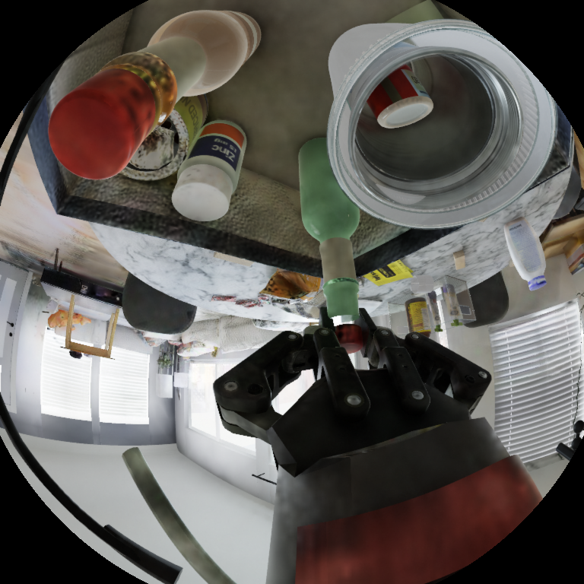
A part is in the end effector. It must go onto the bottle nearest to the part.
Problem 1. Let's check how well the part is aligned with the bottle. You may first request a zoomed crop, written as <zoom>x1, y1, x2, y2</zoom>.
<zoom>300, 280, 400, 380</zoom>
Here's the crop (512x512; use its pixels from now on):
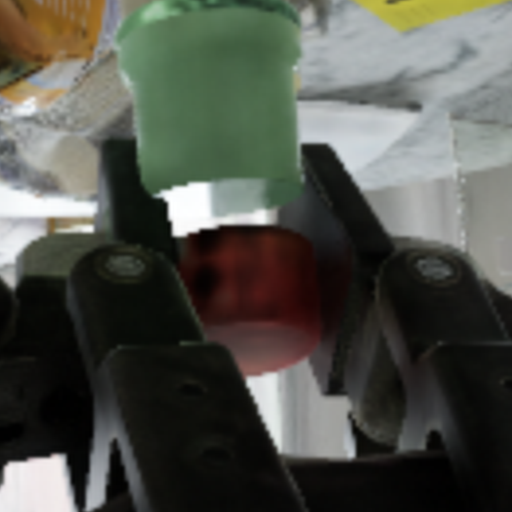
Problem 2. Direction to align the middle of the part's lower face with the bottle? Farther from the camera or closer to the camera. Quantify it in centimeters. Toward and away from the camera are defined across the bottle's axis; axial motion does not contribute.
Hard to tell from this view: somewhere between 0.8 cm closer and 0.2 cm farther. A closer look or another angle would help.
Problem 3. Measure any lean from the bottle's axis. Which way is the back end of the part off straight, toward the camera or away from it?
Toward the camera, by 16°.
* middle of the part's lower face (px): (228, 263)
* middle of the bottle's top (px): (223, 200)
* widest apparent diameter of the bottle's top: 163 px
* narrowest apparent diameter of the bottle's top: 37 px
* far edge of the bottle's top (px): (224, 217)
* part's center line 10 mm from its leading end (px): (234, 329)
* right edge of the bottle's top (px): (305, 192)
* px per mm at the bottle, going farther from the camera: 1.7
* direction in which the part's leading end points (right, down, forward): [0.03, -0.80, 0.59]
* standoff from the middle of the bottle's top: 0.7 cm
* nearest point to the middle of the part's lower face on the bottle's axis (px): (227, 254)
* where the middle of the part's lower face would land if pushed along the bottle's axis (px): (223, 210)
